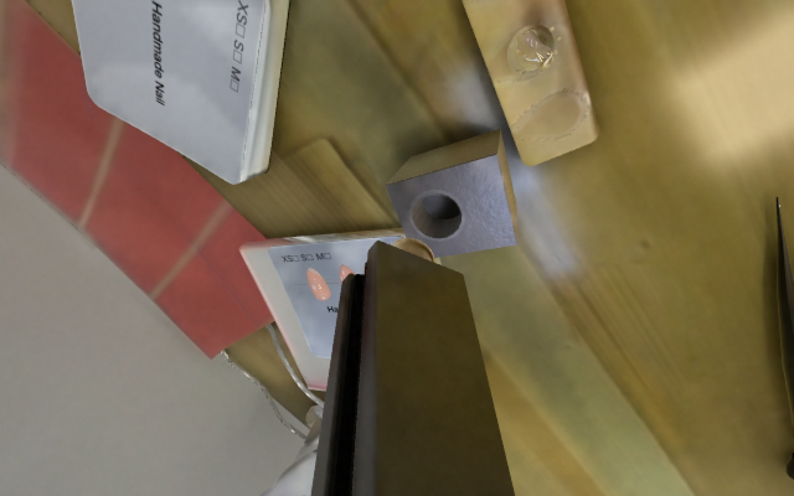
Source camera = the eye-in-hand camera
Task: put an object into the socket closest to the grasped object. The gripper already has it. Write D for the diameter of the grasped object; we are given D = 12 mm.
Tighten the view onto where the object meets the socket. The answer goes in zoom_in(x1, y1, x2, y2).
zoom_in(360, 150, 500, 290)
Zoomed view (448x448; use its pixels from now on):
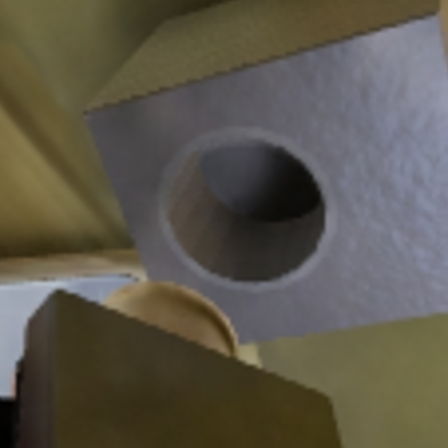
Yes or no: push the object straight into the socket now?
No. Tilt the object's back end 5 degrees towards the camera, pivoting on its leading end. Move the object 1.7 mm right and 1.9 mm towards the camera. Then slide it straight in.
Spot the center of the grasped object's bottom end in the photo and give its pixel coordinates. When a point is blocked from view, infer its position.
[164, 341]
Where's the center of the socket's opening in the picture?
[244, 212]
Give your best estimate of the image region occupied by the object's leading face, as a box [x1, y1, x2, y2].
[93, 279, 238, 399]
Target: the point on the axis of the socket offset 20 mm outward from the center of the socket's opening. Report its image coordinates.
[197, 320]
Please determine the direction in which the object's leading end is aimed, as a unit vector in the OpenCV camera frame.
[0.28, -0.59, 0.76]
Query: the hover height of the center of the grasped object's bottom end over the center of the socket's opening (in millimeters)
21.9
